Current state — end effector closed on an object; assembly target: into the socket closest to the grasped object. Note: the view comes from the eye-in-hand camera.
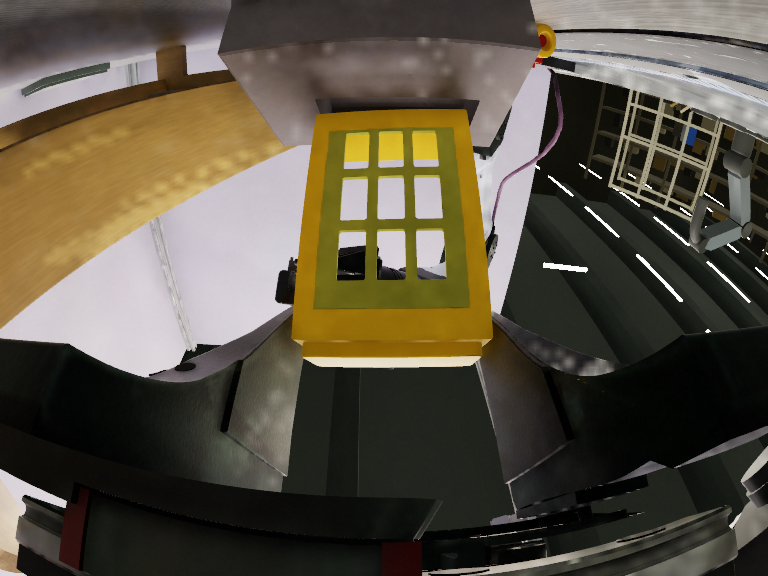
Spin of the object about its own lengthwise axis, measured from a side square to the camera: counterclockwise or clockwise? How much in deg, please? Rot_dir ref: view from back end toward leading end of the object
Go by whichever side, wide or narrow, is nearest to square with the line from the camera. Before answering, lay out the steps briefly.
Across its leading end, its midline runs from (322, 139) to (462, 135)
Square to the camera, that would run from (322, 137) to (462, 137)
So it's rolled about 3° counterclockwise
So: Counterclockwise, 3 degrees
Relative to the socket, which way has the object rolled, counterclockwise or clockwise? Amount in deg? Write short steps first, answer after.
Across its leading end, its midline runs from (322, 139) to (462, 135)
Matched to the socket, that would run from (322, 137) to (462, 136)
So it's rolled about 2° counterclockwise
So: Counterclockwise, 2 degrees
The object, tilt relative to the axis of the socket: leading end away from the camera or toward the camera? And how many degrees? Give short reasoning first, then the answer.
If it were straight, the object would be seen about 64° from end-on
It's seen about 49° from end-on
Its back end leans 64 - 49 = 15° toward the camera, so its leading end points away from the camera
So: Away, 15 degrees
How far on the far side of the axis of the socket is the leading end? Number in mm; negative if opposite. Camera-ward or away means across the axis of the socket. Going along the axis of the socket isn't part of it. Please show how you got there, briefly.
Leading end at (392, 135), socket at (397, 118)
Gap along the axis ≈ 6.6 mm
Pushed straight in, it lands at (392, 122)
Its miss has a component of 4.1 px away from the camera
Scale that way ≈ 1.02 px/mm
Offset = 4.1 / 1.02 = 4.0 mm
So: 4.0
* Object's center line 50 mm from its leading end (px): (392, 233)
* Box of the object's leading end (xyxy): [314, 108, 466, 161]
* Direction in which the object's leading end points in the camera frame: [0.01, -0.95, 0.31]
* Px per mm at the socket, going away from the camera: 1.0
